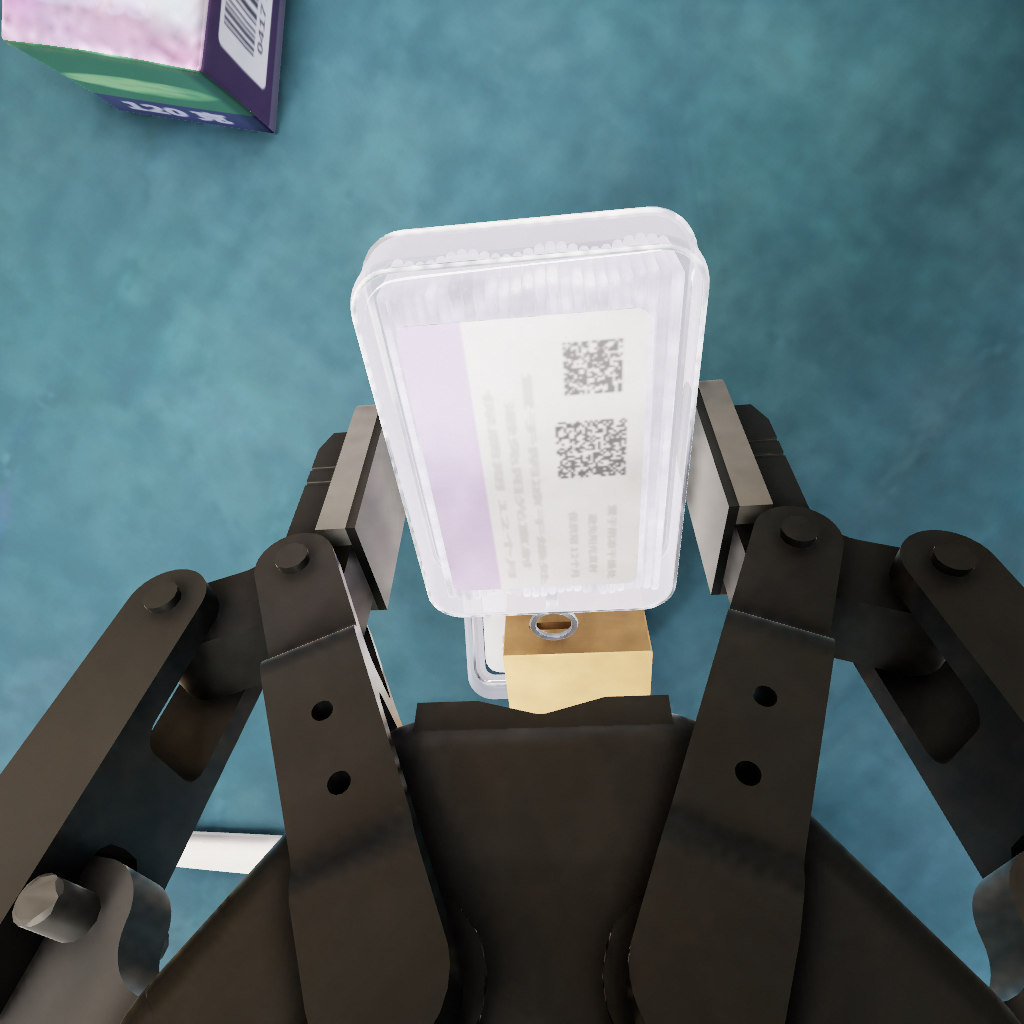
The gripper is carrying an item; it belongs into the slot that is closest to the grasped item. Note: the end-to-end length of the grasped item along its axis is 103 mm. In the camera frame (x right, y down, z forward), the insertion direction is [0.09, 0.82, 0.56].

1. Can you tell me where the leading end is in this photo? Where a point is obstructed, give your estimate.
(555, 638)
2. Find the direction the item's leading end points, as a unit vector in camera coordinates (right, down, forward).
[0.10, 0.75, 0.65]
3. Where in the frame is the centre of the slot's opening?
(553, 625)
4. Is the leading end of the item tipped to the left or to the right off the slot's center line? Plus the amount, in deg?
1 degree right
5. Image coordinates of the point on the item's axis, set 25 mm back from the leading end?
(549, 574)
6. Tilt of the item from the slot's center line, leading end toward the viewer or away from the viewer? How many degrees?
6 degrees away
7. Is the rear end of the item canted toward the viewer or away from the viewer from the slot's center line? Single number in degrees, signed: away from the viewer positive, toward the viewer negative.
-6
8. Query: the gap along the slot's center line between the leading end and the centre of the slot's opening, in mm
1.2
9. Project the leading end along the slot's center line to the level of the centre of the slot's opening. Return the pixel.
(555, 642)
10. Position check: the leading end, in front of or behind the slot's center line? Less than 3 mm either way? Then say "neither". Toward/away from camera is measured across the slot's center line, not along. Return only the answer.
In front
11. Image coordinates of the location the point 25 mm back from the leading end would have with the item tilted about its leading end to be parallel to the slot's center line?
(550, 566)
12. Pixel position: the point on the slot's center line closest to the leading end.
(553, 622)
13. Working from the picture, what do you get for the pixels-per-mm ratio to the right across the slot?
3.6
